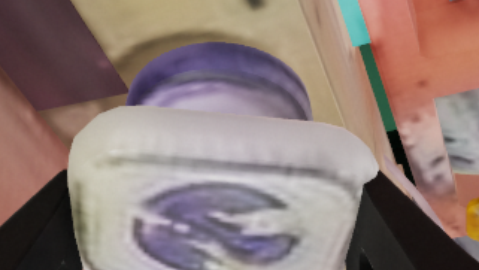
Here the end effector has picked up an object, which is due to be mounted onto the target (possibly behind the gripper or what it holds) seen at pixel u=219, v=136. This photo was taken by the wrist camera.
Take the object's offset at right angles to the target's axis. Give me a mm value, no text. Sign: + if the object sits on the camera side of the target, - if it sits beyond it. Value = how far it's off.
4

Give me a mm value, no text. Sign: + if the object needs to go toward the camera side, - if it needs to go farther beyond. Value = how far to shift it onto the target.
-4

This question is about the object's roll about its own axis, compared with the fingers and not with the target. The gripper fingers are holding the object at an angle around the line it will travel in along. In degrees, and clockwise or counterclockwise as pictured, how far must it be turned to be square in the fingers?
7 degrees, counterclockwise
